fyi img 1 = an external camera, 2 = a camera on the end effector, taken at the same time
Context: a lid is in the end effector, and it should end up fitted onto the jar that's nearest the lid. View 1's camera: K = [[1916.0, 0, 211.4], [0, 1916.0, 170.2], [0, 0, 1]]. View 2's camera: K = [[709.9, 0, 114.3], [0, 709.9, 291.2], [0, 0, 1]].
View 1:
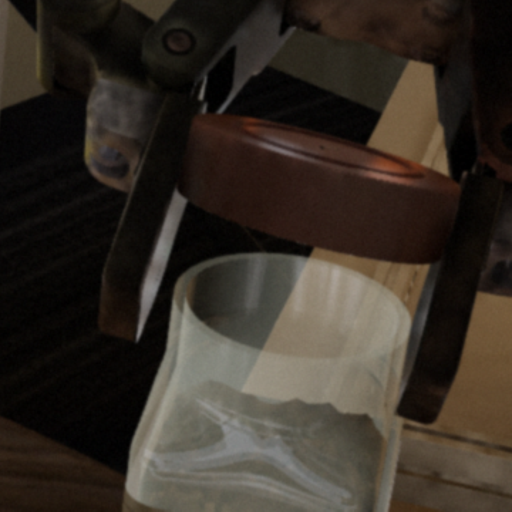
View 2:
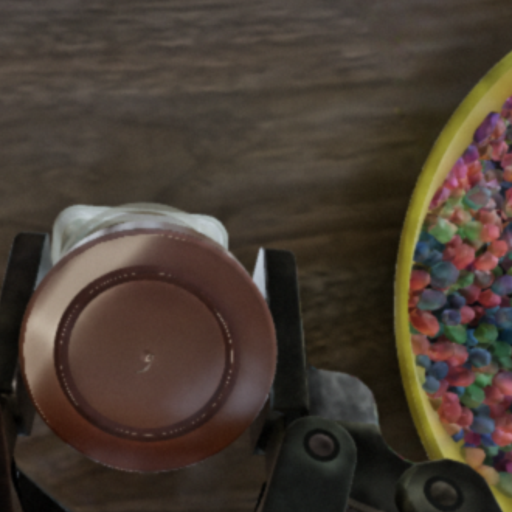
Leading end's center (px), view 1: (308, 222)
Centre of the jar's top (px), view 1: (292, 305)
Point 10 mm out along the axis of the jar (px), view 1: (301, 249)
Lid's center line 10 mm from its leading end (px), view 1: (324, 163)
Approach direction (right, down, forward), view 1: [-0.12, 0.92, 0.38]
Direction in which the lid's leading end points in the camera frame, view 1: [-0.25, 0.96, 0.14]
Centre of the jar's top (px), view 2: (144, 295)
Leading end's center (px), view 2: (147, 336)
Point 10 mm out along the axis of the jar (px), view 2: (148, 294)
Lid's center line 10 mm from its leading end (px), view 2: (146, 352)
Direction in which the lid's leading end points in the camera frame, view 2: [0.06, -0.22, 0.97]
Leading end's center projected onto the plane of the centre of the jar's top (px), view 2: (142, 334)
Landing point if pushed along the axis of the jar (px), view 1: (298, 284)
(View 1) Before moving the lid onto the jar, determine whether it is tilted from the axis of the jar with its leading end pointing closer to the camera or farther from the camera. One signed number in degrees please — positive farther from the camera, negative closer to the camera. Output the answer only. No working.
-15
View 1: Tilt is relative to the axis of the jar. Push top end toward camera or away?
toward
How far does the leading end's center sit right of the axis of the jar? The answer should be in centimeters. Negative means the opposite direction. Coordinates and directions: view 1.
0.04
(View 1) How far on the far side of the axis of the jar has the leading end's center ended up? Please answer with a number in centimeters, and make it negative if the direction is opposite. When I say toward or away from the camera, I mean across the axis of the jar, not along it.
0.79
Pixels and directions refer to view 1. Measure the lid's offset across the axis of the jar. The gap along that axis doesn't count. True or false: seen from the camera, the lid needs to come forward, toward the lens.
True
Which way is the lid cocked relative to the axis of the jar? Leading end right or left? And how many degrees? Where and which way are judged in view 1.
Left, 6°
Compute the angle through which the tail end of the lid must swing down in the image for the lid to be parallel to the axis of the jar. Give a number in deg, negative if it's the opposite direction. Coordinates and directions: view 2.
-15
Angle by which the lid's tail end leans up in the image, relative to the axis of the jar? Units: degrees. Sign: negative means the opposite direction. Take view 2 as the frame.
-15
